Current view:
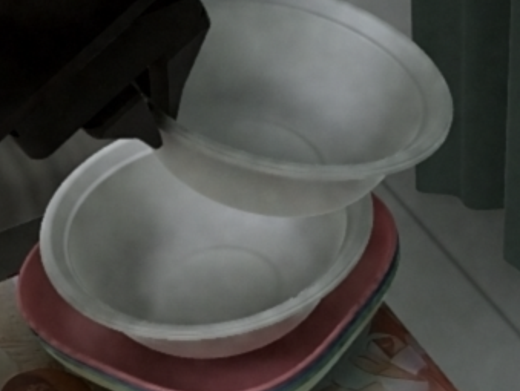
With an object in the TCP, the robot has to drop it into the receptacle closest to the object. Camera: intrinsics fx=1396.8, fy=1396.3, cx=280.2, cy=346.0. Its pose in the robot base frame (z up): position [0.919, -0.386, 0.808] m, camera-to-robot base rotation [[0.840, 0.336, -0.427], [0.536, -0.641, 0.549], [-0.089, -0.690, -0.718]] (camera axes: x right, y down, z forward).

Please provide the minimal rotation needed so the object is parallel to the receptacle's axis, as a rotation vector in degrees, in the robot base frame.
[13, -13, 0]
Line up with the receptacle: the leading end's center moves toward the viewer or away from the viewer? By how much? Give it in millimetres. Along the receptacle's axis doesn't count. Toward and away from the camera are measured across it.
toward, 5.2 mm
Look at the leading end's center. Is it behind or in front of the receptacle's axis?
behind
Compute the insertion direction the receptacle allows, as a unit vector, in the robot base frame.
[0.00, 0.00, -1.00]
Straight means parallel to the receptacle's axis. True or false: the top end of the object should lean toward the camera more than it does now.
True
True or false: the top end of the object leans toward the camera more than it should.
False
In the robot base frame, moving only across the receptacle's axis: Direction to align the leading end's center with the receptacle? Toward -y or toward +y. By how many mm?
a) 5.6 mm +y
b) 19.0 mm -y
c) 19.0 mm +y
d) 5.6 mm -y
b
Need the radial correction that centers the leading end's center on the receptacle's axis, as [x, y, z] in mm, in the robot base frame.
[-14.8, -19.0, 0.0]
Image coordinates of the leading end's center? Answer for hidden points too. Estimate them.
(255, 157)
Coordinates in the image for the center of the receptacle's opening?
(205, 213)
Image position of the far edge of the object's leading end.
(244, 102)
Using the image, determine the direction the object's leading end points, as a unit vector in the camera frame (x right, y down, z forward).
[-0.22, 0.73, 0.65]
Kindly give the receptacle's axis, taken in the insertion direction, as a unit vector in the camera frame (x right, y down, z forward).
[0.09, 0.69, 0.72]
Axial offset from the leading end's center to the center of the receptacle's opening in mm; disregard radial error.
21.1 mm
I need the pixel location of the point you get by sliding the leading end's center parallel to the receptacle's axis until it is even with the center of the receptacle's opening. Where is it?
(260, 197)
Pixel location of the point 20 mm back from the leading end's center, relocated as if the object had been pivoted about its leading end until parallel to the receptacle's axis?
(250, 117)
